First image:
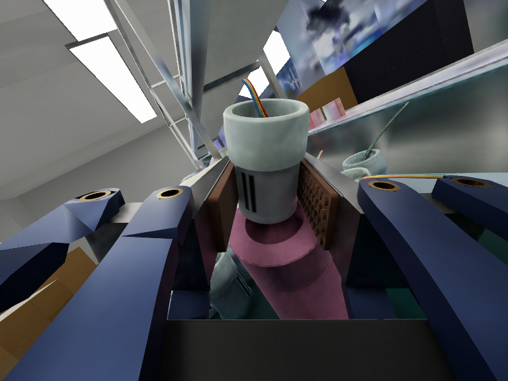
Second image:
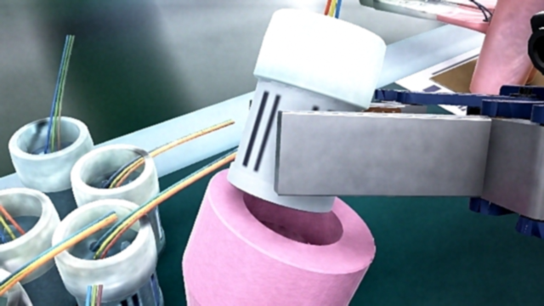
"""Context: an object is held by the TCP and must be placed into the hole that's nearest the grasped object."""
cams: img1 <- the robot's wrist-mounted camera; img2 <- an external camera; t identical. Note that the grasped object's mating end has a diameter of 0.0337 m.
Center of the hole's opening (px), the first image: [273, 217]
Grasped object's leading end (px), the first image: [267, 202]
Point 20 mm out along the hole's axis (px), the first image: [262, 192]
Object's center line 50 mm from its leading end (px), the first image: [265, 113]
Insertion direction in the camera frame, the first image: [0.32, 0.74, 0.58]
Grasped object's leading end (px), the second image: [278, 193]
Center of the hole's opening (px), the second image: [293, 211]
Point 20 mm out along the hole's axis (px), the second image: [317, 157]
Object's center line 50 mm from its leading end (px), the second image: [327, 36]
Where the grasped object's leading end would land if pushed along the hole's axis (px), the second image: [272, 208]
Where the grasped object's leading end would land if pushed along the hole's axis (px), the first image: [269, 209]

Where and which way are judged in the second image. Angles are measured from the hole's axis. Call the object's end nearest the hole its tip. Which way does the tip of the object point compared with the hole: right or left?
Right

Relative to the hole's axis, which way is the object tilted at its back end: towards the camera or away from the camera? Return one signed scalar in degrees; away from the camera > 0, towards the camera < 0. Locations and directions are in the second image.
14

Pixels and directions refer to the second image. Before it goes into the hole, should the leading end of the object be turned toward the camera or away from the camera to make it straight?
away

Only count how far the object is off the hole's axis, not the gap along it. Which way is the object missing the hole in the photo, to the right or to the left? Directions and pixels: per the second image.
It's missing it to the left.

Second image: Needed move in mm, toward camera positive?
-4.2 mm
